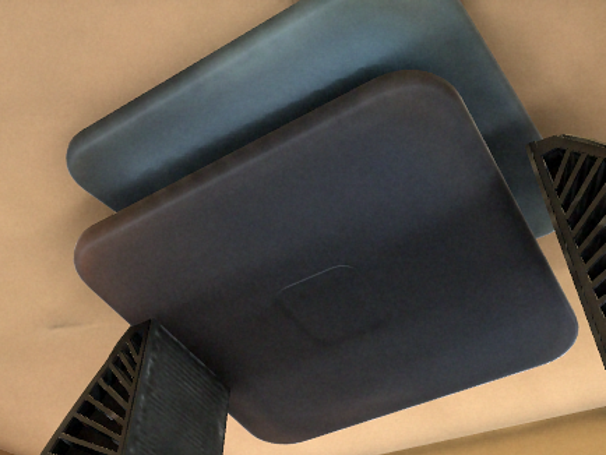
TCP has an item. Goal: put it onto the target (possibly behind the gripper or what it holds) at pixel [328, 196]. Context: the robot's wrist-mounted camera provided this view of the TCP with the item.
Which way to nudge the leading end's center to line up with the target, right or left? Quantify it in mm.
Right, 0.5 mm

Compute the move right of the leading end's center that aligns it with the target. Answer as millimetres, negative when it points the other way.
+0.5

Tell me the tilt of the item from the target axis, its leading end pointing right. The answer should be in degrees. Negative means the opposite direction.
0

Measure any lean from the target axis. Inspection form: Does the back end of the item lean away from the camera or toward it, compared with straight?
The back end leans 12° toward the camera.

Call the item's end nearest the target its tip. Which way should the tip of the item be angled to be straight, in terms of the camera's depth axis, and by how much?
Toward the camera, 12°

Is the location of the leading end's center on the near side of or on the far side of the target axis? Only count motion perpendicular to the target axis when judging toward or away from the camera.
Far side

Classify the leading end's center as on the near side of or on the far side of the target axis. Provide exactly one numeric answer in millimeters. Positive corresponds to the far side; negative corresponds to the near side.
+11.9

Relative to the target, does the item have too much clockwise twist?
Yes.

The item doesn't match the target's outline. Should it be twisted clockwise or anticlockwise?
anticlockwise

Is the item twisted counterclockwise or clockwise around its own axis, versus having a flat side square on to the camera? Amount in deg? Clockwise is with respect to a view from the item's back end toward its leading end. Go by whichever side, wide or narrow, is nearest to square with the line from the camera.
Counterclockwise, 27 degrees
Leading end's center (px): (332, 295)
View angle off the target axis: 51 degrees
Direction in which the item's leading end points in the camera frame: [0.04, -0.69, 0.72]
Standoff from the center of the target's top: 14.3 mm
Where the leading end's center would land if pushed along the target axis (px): (328, 234)
